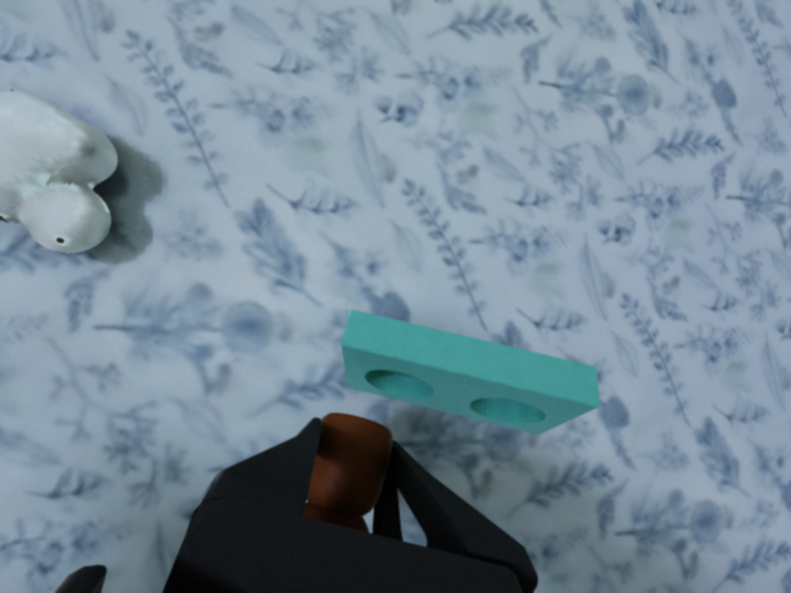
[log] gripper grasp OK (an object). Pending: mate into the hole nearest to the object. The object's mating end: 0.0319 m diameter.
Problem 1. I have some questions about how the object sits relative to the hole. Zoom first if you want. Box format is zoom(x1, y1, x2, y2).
zoom(230, 310, 480, 560)
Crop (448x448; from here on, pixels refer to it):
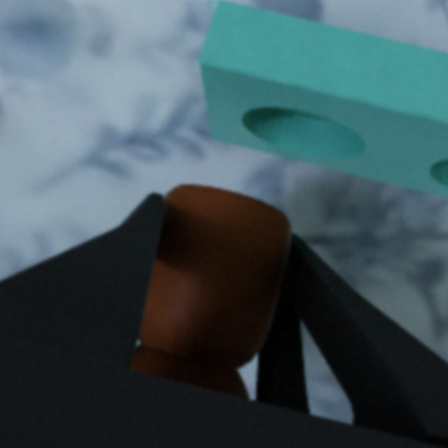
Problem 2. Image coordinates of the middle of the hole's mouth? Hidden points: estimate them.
[303, 134]
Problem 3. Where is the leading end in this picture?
[231, 204]
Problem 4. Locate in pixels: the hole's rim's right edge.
[364, 150]
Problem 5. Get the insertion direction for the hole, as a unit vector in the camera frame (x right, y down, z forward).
[0.22, -0.82, 0.53]
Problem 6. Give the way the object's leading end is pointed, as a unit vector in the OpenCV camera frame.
[0.22, -0.82, 0.53]
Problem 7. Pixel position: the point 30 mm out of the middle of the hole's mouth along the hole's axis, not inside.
[274, 257]
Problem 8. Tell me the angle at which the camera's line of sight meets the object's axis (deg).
79°
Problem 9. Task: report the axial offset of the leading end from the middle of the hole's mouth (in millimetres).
21.2 mm
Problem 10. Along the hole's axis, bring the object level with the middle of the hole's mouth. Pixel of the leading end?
[254, 120]
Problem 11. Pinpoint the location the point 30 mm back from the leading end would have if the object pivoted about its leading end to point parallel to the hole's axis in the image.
[191, 346]
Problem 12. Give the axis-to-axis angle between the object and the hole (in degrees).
0°
